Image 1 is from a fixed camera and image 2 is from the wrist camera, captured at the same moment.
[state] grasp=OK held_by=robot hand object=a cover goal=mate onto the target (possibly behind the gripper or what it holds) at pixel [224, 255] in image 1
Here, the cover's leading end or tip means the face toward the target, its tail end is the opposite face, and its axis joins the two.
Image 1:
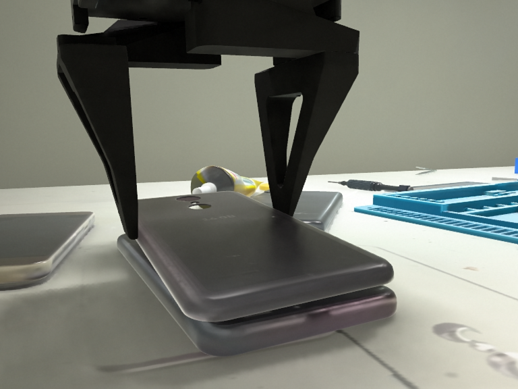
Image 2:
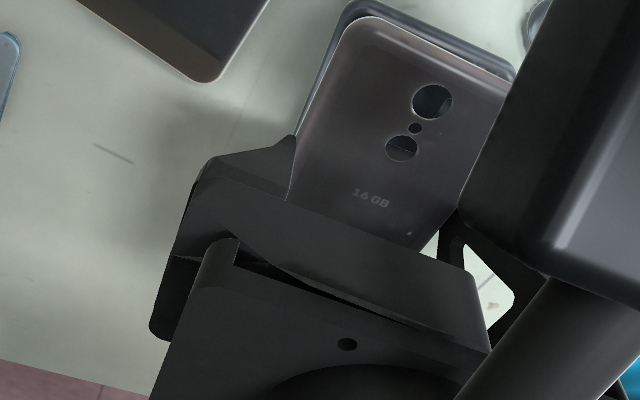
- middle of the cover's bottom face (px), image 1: (223, 235)
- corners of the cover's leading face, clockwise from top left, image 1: (115, 209), (236, 196), (407, 279), (193, 329)
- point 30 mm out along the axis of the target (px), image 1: (223, 187)
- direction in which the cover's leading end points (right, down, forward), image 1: [0.01, 0.98, 0.20]
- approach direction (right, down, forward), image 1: [0.01, 0.99, 0.12]
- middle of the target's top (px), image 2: (359, 190)
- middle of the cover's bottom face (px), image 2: (357, 204)
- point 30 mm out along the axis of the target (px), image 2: (361, 236)
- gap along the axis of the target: 9.2 mm
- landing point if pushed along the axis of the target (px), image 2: (357, 191)
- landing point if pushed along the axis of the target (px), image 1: (224, 255)
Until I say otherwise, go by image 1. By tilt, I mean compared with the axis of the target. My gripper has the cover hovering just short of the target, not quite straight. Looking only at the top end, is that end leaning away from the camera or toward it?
Toward the camera.
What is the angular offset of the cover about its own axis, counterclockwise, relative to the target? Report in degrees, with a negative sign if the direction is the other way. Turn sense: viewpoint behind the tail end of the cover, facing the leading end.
-1.7
